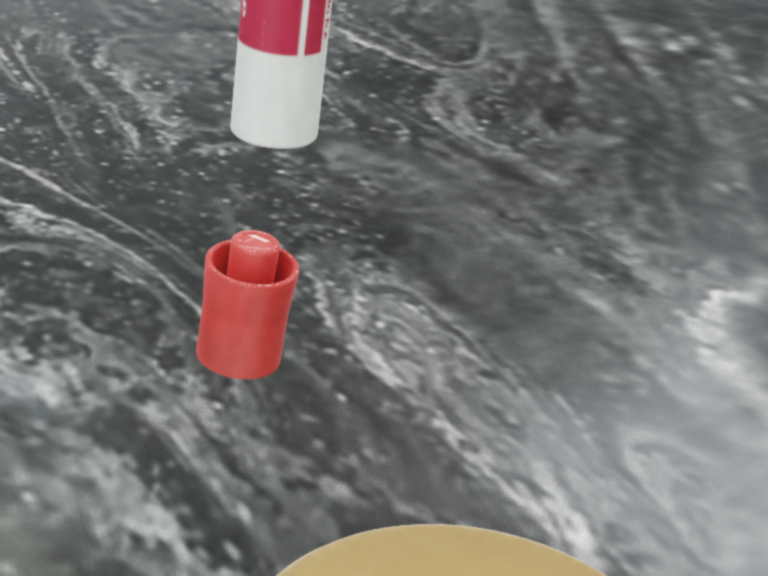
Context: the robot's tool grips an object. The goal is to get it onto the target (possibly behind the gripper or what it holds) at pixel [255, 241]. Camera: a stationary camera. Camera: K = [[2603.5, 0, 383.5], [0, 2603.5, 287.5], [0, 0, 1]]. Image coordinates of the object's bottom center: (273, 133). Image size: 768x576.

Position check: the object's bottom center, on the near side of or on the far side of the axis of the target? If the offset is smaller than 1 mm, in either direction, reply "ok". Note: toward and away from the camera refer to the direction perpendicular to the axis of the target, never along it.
far side
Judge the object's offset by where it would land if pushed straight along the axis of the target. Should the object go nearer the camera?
Yes
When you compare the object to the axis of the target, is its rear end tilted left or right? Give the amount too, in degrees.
left, 3 degrees
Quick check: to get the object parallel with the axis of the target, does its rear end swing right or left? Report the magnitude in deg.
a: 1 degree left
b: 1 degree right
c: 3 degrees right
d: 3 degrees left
c
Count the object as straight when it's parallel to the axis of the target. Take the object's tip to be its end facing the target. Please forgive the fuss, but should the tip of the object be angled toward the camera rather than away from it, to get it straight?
No
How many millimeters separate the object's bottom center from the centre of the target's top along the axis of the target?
22.1 mm
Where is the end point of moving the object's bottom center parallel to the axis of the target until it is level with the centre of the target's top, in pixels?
(258, 232)
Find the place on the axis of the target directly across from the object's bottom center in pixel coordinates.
(271, 141)
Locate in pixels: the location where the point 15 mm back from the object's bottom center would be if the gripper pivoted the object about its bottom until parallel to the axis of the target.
(284, 63)
